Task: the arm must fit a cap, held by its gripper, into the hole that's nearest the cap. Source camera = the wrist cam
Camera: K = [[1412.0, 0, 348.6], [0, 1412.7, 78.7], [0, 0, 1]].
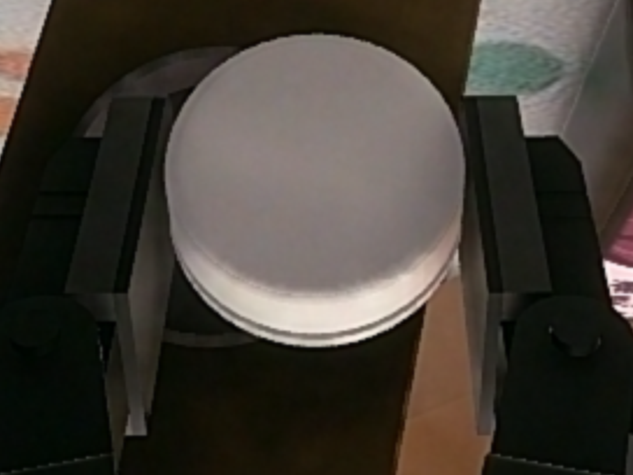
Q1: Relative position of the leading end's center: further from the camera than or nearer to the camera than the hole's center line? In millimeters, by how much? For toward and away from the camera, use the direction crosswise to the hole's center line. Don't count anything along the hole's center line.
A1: 7.1 mm nearer
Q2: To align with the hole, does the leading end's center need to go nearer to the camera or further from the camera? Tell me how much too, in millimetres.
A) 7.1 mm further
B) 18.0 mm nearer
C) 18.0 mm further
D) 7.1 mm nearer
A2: A
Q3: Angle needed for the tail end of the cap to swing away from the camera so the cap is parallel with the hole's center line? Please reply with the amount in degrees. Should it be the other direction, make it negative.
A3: -5
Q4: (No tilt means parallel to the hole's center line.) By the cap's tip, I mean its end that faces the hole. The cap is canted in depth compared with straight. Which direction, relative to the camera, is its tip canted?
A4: Toward the camera
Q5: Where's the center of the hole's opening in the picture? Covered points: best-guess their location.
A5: (215,189)
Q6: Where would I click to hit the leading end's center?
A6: (316,207)
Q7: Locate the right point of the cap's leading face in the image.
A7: (461,187)
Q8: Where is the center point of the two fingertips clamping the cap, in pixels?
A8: (315,180)
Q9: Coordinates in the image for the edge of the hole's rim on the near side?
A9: (233,333)
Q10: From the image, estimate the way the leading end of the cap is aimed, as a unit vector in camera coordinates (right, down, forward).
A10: [0.00, 0.50, 0.86]
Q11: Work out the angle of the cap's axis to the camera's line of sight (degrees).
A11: 25
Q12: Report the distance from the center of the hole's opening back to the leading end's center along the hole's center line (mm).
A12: 7.0
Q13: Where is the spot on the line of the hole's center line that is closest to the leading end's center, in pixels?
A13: (211,170)
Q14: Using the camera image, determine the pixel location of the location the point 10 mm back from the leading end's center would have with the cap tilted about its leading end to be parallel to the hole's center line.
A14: (315,179)
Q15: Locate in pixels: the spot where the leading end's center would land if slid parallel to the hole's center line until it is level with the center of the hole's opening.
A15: (317,225)
